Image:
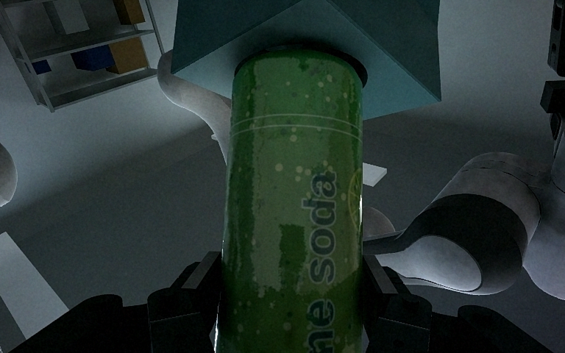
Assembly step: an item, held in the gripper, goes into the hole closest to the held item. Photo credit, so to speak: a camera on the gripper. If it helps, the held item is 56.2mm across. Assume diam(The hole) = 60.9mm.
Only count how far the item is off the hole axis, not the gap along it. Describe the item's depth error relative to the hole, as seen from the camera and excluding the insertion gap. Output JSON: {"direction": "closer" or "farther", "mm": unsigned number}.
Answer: {"direction": "closer", "mm": 7.6}
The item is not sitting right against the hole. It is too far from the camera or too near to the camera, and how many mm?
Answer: Too near to the camera, by 7.6 mm.
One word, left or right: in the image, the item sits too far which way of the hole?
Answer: left
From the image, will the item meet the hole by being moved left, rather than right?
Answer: No
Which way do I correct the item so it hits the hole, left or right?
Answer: right
